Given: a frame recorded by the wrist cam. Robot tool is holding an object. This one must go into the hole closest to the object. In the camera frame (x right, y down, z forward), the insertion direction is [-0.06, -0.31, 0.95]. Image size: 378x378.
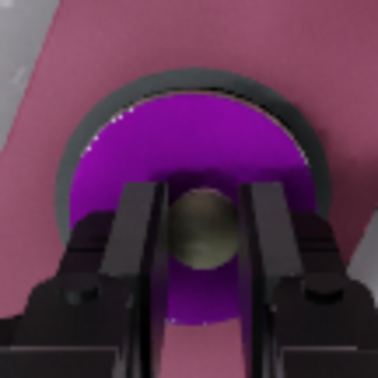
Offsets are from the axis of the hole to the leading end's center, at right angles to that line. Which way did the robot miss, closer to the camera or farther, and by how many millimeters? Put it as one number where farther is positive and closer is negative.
-1.3 mm
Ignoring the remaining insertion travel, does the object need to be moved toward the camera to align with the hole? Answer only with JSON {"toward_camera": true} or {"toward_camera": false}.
{"toward_camera": false}
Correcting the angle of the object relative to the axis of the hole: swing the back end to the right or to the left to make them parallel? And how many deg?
right, 3 deg
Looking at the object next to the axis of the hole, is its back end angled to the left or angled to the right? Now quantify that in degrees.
left, 3 deg
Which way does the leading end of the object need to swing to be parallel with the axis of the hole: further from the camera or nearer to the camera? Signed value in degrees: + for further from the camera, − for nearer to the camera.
-1
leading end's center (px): (193, 206)
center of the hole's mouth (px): (194, 201)
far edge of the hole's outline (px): (203, 309)
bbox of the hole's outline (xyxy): [73, 86, 313, 309]
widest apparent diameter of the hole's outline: 241 px
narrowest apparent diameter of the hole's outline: 222 px
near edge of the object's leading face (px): (183, 88)
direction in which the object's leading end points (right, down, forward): [-0.01, -0.29, 0.96]
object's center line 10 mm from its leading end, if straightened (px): (195, 229)
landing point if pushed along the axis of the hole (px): (192, 195)
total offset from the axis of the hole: 1.3 mm
